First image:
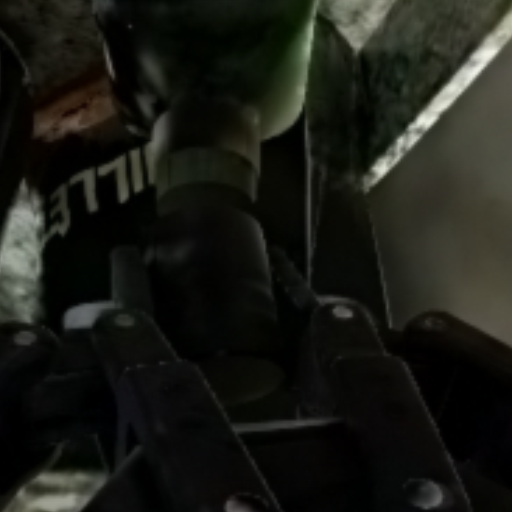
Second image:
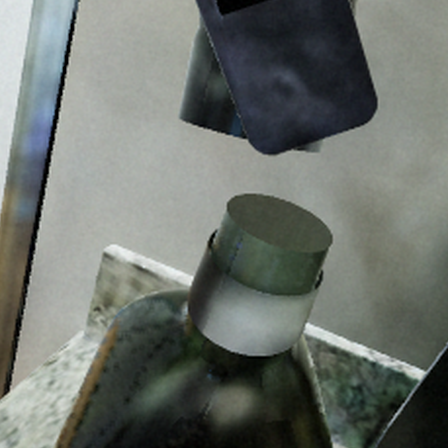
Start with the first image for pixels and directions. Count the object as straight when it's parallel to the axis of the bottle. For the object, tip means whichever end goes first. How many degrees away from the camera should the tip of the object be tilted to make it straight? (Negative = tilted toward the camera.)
-5°
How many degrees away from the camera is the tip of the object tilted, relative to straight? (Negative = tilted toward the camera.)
5°
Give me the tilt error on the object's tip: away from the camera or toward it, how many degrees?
Away from the camera, 5°
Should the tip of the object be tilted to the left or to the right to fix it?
The tip should be tilted to the right.
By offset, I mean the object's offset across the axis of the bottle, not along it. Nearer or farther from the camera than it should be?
nearer
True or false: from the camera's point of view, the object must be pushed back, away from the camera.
True
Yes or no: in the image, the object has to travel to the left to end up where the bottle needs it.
No
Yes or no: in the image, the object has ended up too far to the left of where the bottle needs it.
Yes
